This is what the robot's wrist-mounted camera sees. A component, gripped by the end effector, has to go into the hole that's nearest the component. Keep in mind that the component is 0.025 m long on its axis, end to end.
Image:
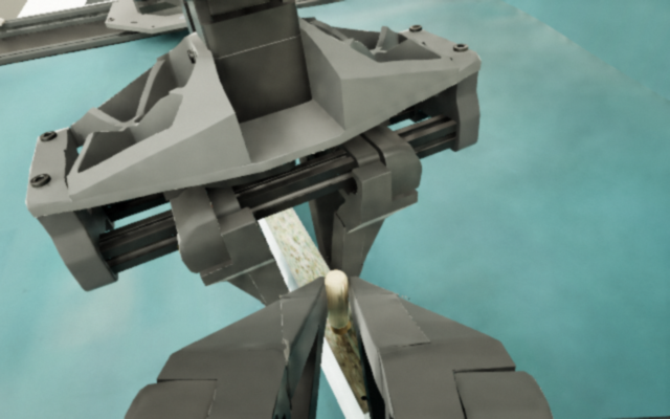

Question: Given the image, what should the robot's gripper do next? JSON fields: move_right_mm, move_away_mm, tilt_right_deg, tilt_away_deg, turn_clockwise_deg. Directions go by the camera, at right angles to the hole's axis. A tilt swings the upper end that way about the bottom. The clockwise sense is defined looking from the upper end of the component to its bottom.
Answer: {"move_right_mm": 0.7, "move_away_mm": 2.4, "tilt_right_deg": -4, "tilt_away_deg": -4, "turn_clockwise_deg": 0}
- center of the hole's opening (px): (341,325)
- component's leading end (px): (338,322)
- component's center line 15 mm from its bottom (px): (337,294)
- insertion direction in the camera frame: [0.10, 0.74, 0.66]
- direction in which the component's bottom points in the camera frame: [0.05, 0.80, 0.60]
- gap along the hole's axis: 5.7 mm
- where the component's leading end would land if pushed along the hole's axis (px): (340,330)
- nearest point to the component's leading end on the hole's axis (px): (339,316)
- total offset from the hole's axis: 2.5 mm
